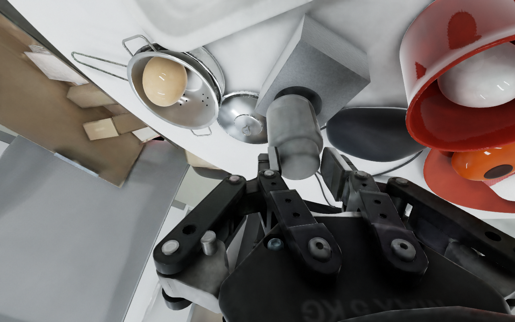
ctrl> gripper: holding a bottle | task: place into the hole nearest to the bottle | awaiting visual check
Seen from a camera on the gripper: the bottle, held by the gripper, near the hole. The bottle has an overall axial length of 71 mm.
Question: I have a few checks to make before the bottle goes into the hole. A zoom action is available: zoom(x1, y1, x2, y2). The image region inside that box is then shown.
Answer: zoom(250, 70, 390, 210)
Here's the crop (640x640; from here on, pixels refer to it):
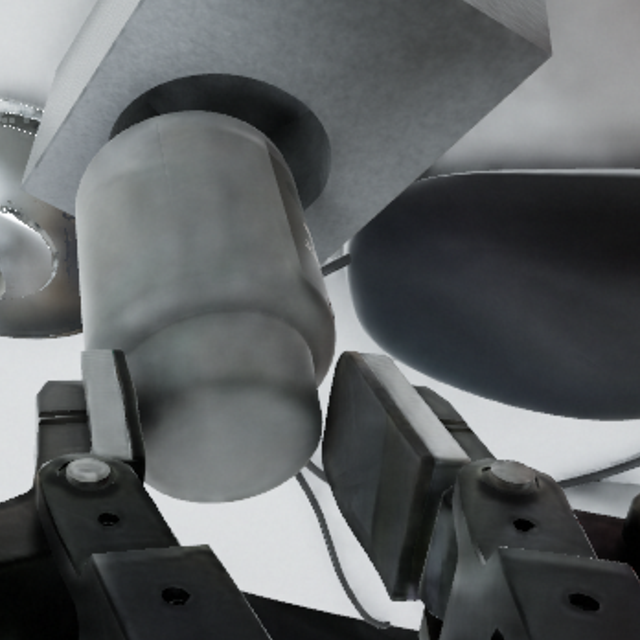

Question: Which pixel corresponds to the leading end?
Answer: [181, 199]

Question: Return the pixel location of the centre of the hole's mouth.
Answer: [216, 162]

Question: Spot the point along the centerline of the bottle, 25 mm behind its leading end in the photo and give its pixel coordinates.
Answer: [195, 269]

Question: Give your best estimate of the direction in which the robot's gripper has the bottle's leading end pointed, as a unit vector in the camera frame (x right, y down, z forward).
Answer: [0.00, -0.69, 0.73]

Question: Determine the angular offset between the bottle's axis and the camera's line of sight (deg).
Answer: 32

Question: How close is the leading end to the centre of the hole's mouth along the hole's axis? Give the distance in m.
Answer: 0.0058 m

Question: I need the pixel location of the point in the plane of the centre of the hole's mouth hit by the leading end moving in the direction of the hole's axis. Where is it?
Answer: [185, 180]

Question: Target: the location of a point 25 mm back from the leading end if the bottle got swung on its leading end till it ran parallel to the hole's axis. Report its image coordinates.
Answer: [166, 287]

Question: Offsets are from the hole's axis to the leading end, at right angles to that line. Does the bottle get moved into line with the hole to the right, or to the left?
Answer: right

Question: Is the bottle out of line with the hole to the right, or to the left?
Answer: left

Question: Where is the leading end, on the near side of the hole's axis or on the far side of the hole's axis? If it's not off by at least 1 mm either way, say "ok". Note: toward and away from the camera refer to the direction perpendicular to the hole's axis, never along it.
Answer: Far side

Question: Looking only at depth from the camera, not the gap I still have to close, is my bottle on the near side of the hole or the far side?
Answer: It's on the far side.

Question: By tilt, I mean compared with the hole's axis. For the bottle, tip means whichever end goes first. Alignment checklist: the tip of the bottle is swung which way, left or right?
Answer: left

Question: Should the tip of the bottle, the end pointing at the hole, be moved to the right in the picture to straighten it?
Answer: Yes

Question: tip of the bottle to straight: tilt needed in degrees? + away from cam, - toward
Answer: -12°

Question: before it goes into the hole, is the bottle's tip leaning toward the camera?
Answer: no
